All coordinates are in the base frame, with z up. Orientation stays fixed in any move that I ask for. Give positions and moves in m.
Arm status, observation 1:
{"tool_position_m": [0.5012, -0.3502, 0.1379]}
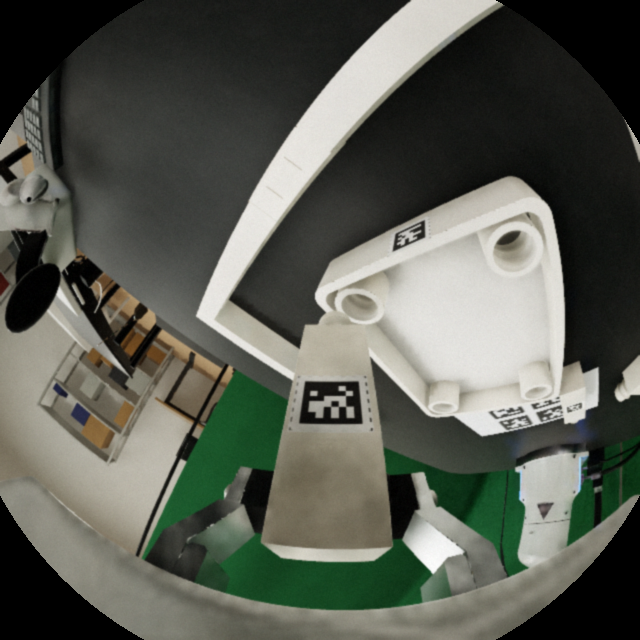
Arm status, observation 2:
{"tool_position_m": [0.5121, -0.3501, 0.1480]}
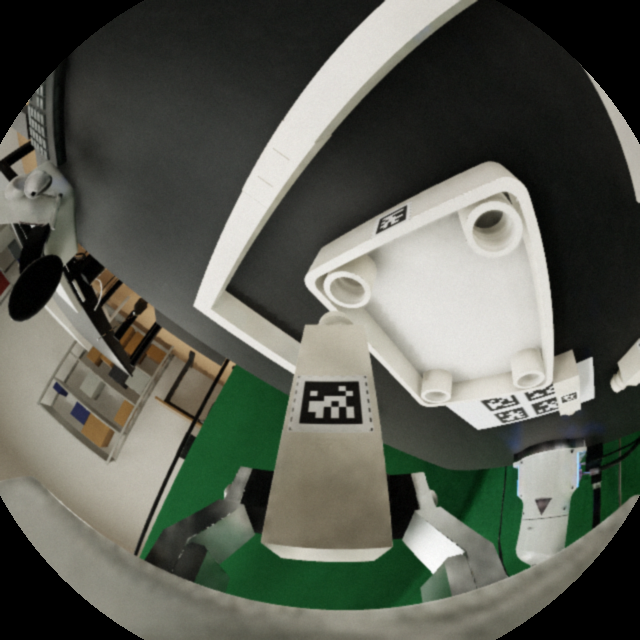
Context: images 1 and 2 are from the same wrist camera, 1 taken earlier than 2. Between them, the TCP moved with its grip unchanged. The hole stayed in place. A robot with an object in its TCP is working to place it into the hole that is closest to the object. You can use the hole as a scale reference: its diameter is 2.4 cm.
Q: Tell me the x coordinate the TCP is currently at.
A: 0.5121
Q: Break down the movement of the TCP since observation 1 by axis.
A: [0.0109, 0.0001, 0.0101]
